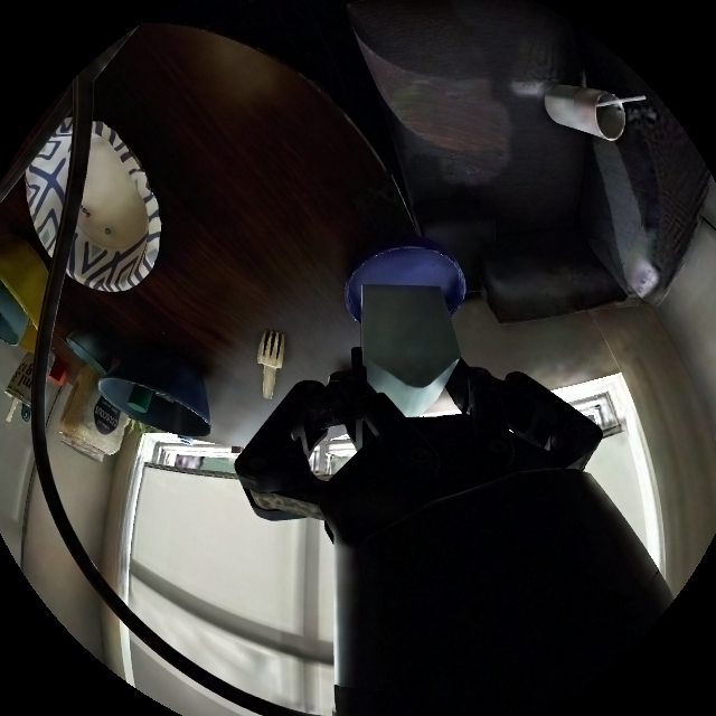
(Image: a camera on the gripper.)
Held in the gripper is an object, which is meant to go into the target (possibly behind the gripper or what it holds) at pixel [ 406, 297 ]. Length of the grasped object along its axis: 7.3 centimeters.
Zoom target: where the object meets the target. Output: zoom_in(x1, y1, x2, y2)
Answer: zoom_in(190, 100, 510, 420)
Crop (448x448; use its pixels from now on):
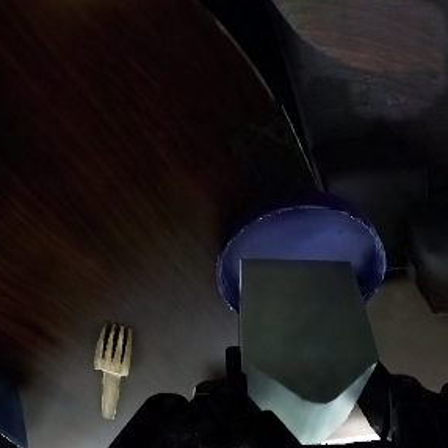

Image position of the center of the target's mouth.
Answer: (302, 276)

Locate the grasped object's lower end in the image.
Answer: (290, 297)

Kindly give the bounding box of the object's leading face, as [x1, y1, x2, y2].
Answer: [237, 257, 351, 330]

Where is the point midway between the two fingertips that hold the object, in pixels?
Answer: (295, 361)

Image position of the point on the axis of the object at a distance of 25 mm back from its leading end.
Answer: (296, 337)

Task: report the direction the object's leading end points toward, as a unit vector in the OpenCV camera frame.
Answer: [-0.02, -0.82, 0.57]

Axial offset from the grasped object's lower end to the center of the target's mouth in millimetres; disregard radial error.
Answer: 21.7 mm

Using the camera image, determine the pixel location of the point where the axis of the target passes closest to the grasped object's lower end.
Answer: (307, 305)

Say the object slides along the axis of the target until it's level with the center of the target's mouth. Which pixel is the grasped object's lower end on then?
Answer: (286, 268)

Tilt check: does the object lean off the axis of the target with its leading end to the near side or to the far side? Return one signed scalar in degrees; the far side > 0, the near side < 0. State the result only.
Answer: -1

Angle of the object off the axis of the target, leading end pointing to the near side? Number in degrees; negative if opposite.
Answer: 1

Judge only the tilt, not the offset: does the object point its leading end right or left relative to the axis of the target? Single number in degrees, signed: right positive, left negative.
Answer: -1

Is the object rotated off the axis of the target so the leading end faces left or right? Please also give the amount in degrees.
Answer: 1° left

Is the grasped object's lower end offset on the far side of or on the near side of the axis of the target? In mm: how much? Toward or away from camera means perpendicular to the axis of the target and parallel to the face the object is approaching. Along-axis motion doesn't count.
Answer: 7.4 mm to the near side

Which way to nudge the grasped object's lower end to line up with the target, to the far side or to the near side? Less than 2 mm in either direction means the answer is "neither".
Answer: far side

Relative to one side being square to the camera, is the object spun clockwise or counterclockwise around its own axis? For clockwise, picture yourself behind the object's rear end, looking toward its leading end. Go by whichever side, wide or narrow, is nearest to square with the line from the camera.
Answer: clockwise
